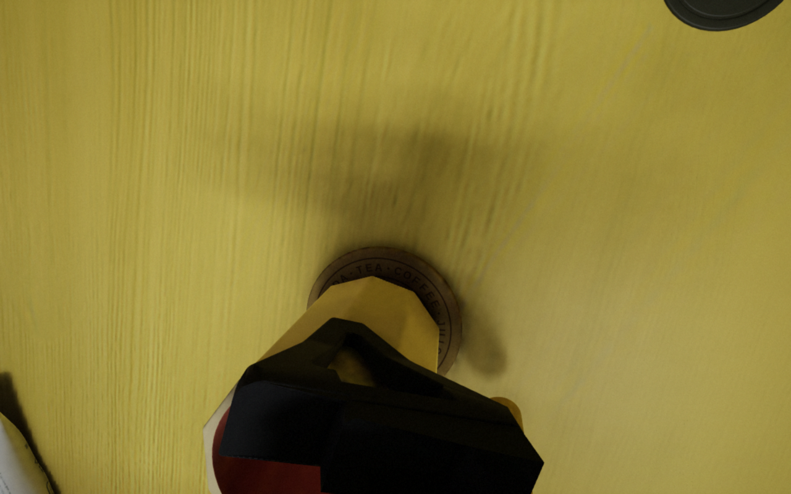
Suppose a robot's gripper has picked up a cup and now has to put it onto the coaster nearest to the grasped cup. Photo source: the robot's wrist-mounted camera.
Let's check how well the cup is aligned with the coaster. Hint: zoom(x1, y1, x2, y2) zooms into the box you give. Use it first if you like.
zoom(170, 80, 570, 480)
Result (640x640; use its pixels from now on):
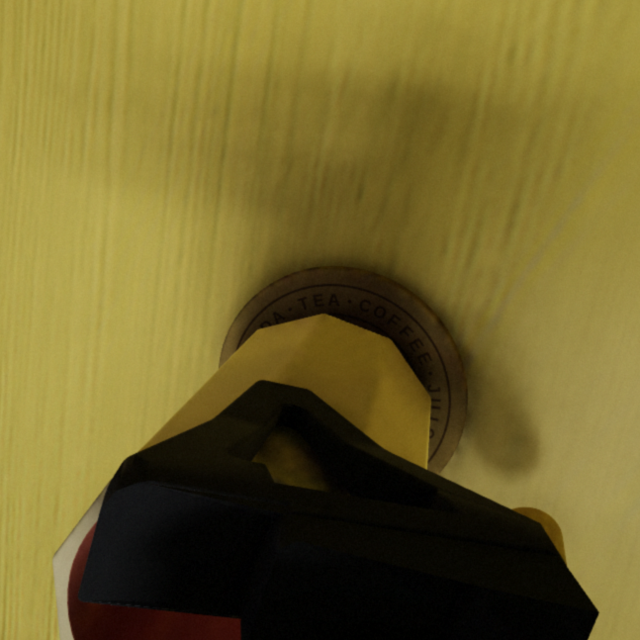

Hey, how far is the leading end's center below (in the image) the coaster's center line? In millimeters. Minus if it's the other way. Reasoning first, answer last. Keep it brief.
Leading end at (323, 417), coaster at (337, 394)
Gap along the axis ≈ 8.7 mm
Pushed straight on, it lands at (329, 408)
Its miss has a component of 14.4 px down in the image
Scale that way ≈ 2.47 px/mm
Offset = 14.4 / 2.47 = 5.8 mm
Answer: 5.8

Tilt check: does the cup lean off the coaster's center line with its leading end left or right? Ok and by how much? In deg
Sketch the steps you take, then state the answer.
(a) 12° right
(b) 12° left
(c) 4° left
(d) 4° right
Leading end at (323, 417)
50 mm back along its center line: (289, 494)
If it were straight, that would be at (278, 488)
The difference has a component of 10.6 px right
At about 3.26 px/mm, that's 10.6 / 3.26 = 3.3 mm
Its tail end leans asin(3.3 / 50) = 4° that way, so its leading end points left
Answer: c

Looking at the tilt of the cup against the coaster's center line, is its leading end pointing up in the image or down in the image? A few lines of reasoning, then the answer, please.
Leading end at (323, 417)
50 mm back along its center line: (289, 494)
If it were straight, that would be at (278, 488)
The difference has a component of 4.8 px down in the image
At about 3.09 px/mm, that's 4.8 / 3.09 = 1.6 mm
Its tail end leans asin(1.6 / 50) = 2° that way, so its leading end points up in the image
Answer: up
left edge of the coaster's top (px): (216, 384)
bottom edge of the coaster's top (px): (338, 511)
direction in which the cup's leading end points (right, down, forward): [0.15, -0.23, 0.96]
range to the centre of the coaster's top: 25.1 cm
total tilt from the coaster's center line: 4°
